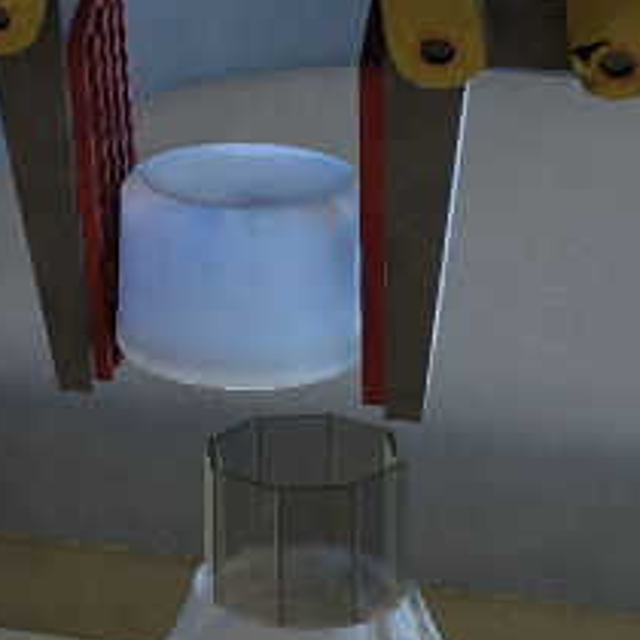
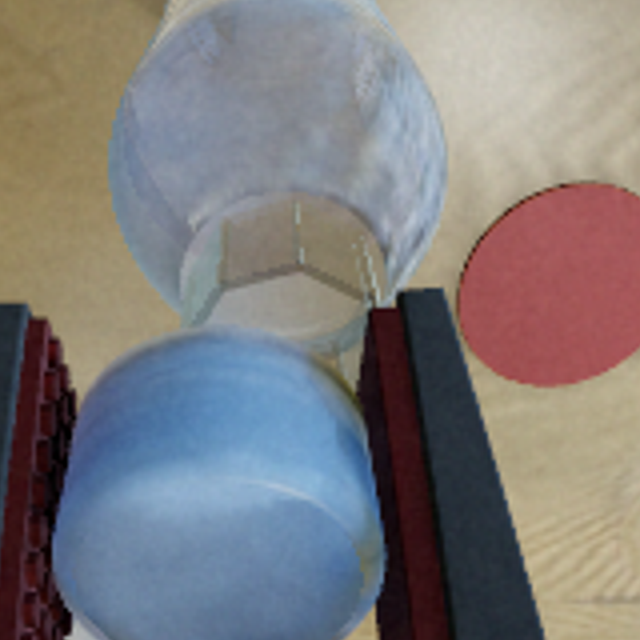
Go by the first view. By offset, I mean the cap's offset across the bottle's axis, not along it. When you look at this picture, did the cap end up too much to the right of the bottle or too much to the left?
left
